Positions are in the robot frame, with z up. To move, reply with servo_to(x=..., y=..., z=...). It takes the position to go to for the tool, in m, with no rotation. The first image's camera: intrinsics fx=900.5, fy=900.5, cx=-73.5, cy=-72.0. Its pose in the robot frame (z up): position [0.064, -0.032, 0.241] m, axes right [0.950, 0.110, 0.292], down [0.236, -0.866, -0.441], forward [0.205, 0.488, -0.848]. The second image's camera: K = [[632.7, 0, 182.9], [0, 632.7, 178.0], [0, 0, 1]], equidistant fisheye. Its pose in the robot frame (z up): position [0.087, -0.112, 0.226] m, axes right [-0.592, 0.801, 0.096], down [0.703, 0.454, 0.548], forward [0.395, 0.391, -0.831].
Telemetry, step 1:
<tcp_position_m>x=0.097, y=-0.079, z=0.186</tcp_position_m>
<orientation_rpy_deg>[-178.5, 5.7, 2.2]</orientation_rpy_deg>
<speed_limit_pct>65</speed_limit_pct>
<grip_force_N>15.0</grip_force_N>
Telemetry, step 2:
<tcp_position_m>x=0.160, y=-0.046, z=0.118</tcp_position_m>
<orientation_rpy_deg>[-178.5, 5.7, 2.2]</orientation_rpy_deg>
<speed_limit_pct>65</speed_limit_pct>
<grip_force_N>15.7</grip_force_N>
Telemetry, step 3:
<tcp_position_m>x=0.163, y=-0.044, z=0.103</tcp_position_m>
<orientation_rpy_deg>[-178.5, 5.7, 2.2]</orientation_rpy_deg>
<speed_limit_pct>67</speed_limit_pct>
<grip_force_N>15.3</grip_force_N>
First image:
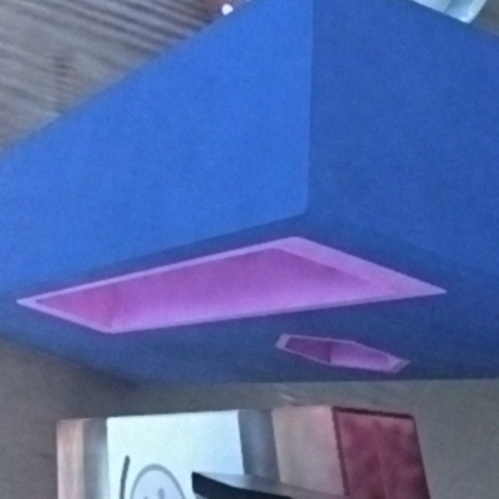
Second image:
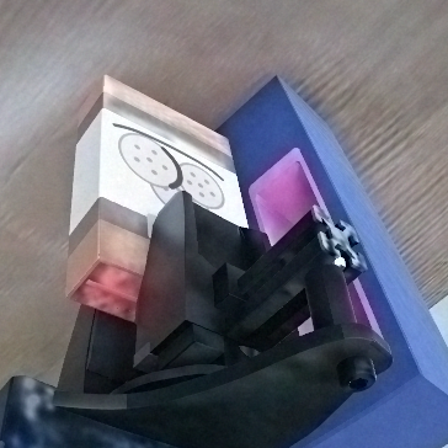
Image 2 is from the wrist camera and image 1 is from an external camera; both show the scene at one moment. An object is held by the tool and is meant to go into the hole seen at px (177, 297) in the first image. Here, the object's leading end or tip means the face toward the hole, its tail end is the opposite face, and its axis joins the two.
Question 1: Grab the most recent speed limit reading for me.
67%
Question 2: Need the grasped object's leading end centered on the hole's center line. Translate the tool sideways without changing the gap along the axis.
servo_to(x=0.150, y=-0.042, z=0.114)
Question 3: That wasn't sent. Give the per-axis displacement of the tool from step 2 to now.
x=0.003, y=0.002, z=-0.015
